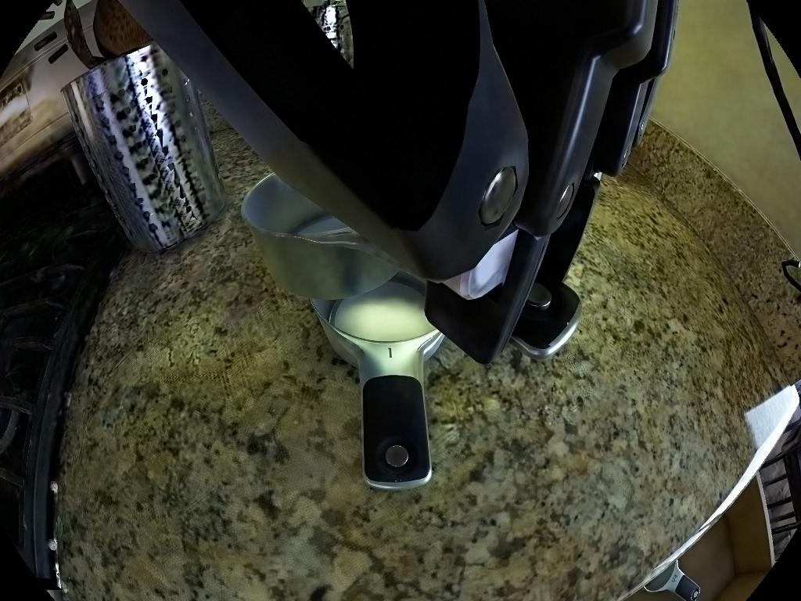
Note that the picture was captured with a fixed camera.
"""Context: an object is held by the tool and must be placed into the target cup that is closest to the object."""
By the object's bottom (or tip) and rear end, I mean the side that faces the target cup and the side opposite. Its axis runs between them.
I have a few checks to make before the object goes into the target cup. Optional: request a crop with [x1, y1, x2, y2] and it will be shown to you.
[90, 60, 540, 510]
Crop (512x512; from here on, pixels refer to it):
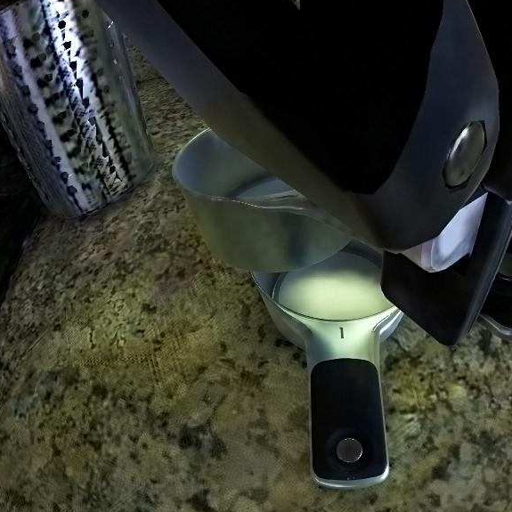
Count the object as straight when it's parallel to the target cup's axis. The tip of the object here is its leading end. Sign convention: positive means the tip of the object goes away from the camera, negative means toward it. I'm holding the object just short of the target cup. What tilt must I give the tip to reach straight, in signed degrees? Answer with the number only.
6
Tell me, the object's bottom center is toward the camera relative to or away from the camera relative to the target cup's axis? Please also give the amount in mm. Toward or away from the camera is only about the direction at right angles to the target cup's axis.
5 mm toward
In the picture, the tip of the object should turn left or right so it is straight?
left
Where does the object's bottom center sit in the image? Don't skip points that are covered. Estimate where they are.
(282, 215)
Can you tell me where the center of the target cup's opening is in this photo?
(337, 241)
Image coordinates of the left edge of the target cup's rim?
(248, 247)
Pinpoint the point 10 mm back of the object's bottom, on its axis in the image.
(279, 195)
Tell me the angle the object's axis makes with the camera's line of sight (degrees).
53
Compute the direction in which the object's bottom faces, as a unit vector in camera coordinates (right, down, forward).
[0.02, 0.68, 0.73]
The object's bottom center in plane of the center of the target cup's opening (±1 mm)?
No
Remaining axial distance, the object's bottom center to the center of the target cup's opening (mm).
23 mm
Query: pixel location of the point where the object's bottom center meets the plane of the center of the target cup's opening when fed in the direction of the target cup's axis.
(287, 252)
